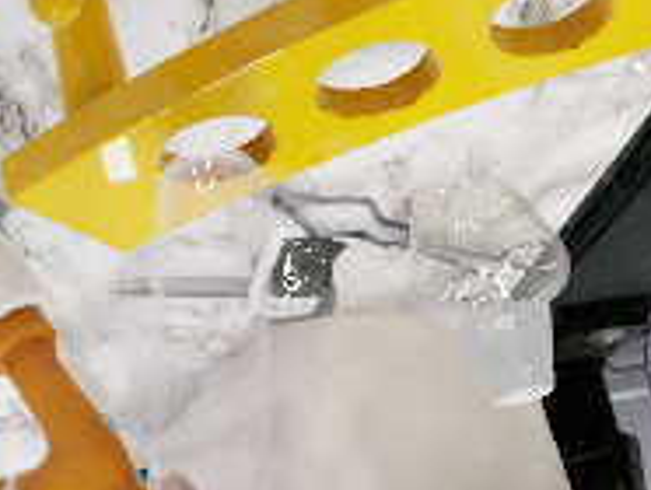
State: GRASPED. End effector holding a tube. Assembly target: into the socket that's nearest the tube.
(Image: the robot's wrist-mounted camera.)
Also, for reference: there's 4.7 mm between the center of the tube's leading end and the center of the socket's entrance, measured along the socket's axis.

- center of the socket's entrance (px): [218, 153]
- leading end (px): [214, 148]
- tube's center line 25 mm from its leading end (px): [211, 288]
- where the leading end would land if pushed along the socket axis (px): [208, 127]
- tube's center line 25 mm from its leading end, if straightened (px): [247, 274]
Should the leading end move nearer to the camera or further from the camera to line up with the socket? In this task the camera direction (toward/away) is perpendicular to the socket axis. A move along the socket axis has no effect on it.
further
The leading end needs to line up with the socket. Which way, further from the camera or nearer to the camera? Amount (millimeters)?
9.1 mm further
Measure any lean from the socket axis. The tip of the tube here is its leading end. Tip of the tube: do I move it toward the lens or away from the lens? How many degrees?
Away from the lens, 12°
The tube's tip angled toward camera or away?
toward
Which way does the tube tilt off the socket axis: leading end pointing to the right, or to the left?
right
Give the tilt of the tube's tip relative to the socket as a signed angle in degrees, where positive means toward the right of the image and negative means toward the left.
+15°
